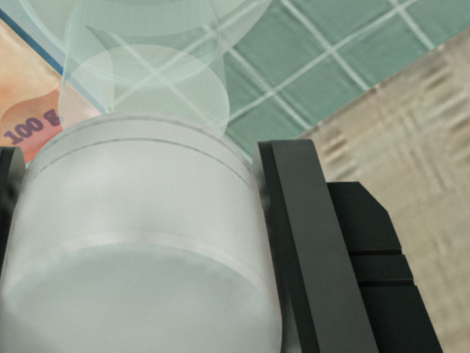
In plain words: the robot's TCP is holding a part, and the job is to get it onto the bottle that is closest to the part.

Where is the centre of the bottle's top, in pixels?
(143, 113)
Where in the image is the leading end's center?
(139, 206)
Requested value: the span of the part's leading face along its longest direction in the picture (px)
238
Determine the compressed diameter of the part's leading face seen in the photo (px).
177
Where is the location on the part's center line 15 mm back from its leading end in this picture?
(137, 301)
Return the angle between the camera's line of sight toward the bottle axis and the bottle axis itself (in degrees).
41
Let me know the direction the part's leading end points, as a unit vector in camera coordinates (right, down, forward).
[0.05, -0.51, 0.86]
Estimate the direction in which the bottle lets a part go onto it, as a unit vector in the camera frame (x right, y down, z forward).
[0.04, -0.58, 0.81]
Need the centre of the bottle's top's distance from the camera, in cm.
11.3 cm
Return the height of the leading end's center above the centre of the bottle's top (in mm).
20
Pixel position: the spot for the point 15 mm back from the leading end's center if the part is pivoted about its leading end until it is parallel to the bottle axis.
(138, 308)
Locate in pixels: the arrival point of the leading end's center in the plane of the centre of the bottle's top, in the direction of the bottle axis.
(140, 105)
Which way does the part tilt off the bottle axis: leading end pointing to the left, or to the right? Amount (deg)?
0°
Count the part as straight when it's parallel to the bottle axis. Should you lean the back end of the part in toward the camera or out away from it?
away
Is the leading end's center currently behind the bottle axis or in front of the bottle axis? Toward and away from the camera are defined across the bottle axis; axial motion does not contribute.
in front
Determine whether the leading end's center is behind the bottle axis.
no
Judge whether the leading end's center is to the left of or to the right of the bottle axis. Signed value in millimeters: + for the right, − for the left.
0
